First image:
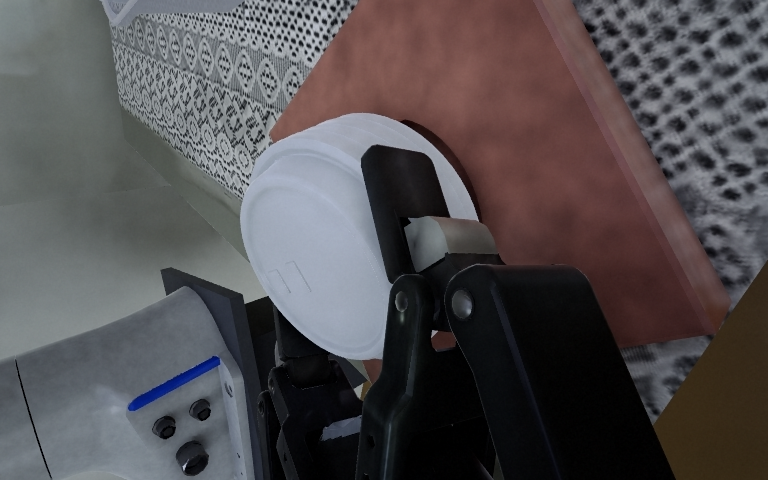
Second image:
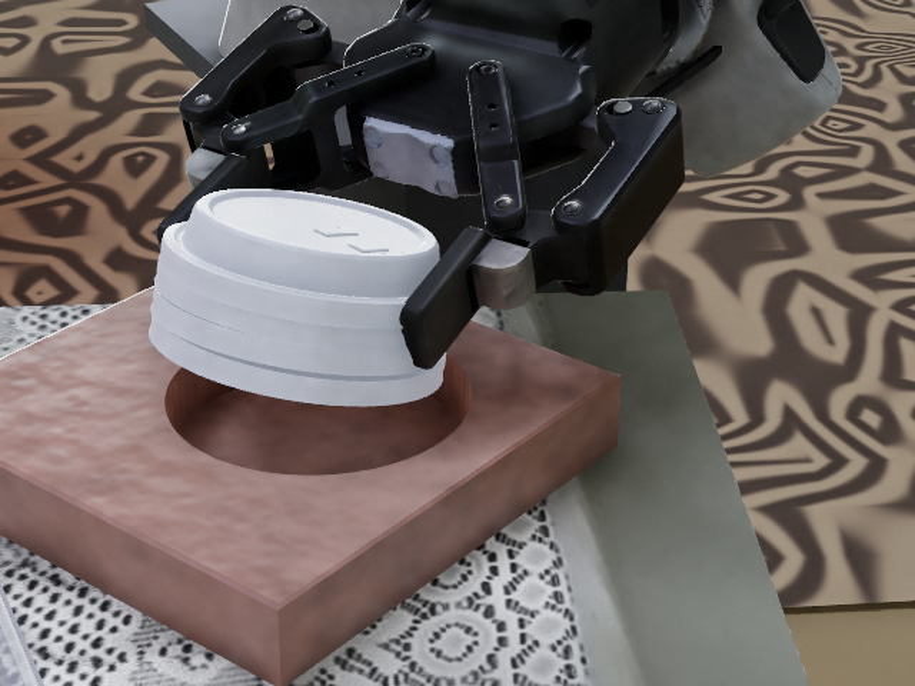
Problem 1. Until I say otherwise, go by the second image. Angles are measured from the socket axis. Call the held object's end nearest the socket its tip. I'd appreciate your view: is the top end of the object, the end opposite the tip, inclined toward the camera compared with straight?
No
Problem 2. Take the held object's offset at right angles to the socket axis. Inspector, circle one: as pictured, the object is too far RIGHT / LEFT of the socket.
Left
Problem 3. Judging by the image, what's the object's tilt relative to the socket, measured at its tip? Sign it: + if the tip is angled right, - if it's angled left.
-11°
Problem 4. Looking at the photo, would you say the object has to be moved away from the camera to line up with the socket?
No
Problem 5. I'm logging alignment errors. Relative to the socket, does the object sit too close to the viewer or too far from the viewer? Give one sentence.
It sits too far from the viewer.
